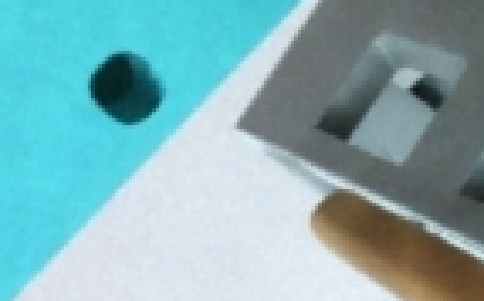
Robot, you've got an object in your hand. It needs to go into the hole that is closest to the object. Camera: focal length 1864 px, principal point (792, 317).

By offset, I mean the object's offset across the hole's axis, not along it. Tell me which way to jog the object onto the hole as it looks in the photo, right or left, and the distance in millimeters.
Left, 2 millimeters

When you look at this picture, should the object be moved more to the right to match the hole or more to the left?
left

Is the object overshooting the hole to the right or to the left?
right

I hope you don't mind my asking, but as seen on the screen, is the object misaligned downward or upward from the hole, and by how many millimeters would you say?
Downward, 5 mm

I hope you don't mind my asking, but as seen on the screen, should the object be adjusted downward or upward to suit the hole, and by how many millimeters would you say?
Upward, 5 mm
